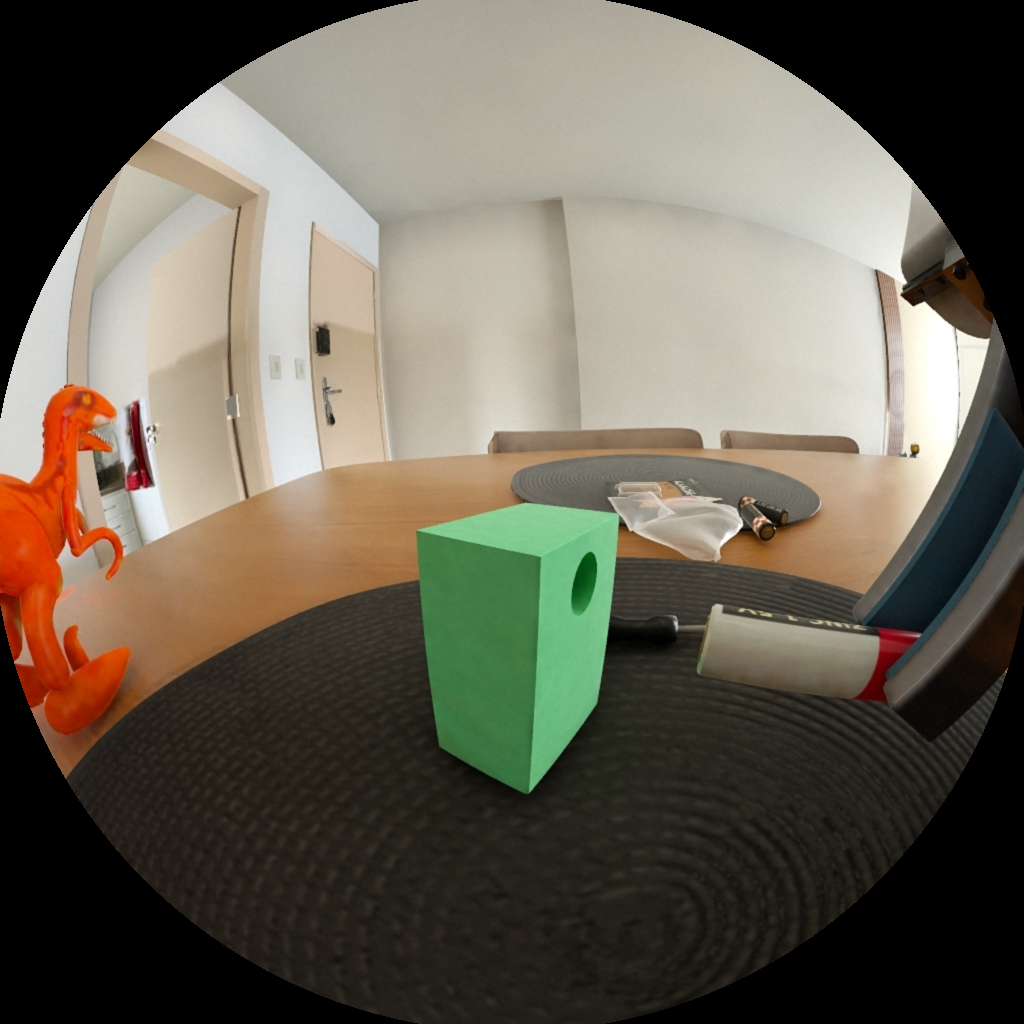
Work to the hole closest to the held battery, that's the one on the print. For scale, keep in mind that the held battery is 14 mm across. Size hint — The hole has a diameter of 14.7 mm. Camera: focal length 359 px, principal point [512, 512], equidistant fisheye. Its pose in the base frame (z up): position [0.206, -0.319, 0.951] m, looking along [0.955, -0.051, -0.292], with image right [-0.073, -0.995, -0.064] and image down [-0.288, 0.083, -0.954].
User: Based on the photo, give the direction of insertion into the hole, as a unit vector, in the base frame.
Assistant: [0.61, 0.79, 0.00]
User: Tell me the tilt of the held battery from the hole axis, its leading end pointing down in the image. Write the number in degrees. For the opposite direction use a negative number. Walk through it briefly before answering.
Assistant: Leading end at [703, 638]
30 mm back along its center line: [840, 660]
If it were straight, that would be at [841, 659]
The difference has a component of 1.0 px down in the image
At about 5.29 px/mm, that's 1.0 / 5.29 = 0.2 mm
Its rear end leans asin(0.2 / 30) = 0° that way
Answer: 0
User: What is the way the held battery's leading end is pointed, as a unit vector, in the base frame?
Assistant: [0.61, 0.79, 0.01]
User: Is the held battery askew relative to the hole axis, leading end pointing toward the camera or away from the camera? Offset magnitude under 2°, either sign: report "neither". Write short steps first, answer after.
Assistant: If it were straight, the held battery would be seen about 91° from end-on
It's seen about 91° from end-on
Its rear end leans 91 - 91 = 0°
Answer: neither
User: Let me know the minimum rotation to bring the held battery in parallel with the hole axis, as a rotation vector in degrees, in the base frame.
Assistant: [0, 0, 0]
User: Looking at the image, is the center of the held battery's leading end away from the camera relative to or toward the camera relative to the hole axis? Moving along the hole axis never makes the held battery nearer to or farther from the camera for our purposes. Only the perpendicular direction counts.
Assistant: toward
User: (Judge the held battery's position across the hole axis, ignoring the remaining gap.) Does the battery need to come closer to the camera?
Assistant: No.
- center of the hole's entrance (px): [585, 584]
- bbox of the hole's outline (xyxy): [571, 551, 597, 616]
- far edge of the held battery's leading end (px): [702, 637]
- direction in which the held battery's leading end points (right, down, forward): [-0.83, -0.12, 0.54]
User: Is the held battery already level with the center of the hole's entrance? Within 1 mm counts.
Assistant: no
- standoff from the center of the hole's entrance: 28.1 mm
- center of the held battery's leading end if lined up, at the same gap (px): [709, 608]
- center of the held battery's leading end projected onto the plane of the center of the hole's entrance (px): [573, 610]
